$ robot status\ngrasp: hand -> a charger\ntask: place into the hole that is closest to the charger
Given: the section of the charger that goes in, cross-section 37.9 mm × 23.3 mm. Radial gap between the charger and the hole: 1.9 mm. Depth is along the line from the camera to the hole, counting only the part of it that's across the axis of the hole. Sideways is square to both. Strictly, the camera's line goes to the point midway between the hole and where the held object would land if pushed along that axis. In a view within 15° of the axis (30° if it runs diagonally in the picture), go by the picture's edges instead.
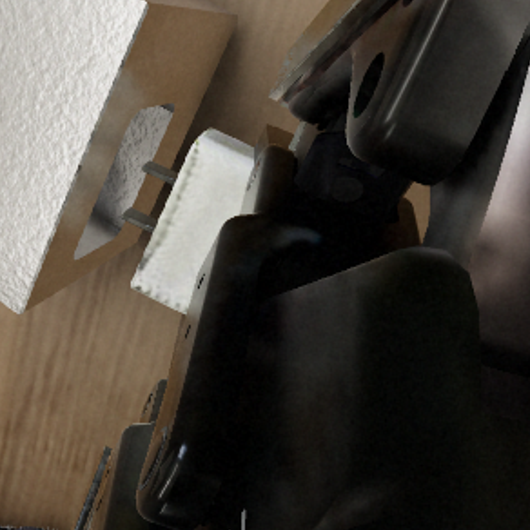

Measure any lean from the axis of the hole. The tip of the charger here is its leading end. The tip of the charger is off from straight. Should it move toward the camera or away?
away
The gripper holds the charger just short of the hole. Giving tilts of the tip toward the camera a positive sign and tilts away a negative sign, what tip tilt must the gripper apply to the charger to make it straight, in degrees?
-8°
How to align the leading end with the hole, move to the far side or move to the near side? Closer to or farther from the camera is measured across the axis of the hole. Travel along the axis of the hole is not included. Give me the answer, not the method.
far side
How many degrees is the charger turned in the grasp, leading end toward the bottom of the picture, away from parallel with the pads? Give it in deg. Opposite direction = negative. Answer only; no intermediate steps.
0
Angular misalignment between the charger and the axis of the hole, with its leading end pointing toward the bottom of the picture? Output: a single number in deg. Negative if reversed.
+4
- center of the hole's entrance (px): (125, 180)
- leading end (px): (135, 188)
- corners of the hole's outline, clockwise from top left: (134, 110), (179, 101), (119, 235), (69, 264)
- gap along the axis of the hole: 6 mm
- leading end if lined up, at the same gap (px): (146, 192)
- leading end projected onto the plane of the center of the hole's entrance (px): (113, 176)
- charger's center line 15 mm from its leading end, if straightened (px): (191, 221)
